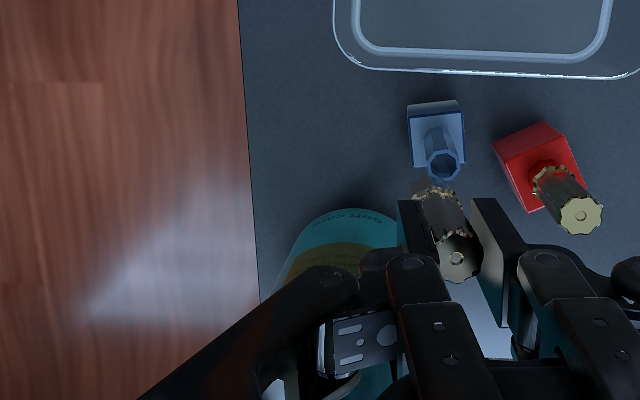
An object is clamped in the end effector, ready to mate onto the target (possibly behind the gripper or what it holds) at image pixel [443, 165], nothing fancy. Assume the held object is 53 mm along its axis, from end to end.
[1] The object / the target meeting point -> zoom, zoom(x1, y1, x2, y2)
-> zoom(350, 110, 500, 260)
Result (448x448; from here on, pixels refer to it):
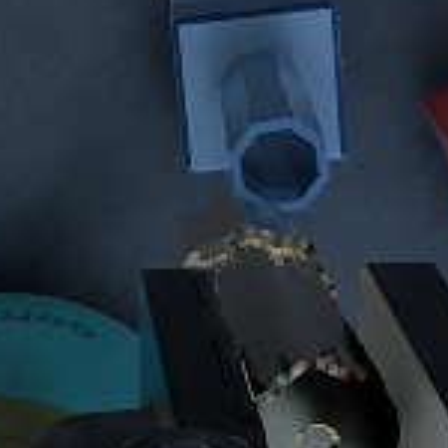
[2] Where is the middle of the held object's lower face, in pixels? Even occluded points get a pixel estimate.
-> [232, 259]
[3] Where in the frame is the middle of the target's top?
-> [279, 166]
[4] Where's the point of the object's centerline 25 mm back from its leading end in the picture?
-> [266, 333]
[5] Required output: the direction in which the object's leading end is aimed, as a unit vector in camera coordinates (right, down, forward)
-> [0.03, -0.32, 0.95]
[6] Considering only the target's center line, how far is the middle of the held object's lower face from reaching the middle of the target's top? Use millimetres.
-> Can't tell exactly when looking along the axis: probably 18 to 42 mm. A side view would settle it.
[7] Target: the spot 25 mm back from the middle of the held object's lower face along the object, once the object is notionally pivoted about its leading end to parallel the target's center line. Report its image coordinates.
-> [240, 328]
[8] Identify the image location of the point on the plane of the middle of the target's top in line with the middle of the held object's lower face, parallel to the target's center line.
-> [226, 212]
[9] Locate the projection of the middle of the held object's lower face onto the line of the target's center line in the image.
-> [290, 210]
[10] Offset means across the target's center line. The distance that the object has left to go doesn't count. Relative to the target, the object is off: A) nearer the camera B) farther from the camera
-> B
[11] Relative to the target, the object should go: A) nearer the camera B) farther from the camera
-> A
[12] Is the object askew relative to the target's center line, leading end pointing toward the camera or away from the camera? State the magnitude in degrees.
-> 2.7° toward
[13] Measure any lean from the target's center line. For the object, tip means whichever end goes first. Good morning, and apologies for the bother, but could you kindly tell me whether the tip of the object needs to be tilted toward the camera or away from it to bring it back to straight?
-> Away
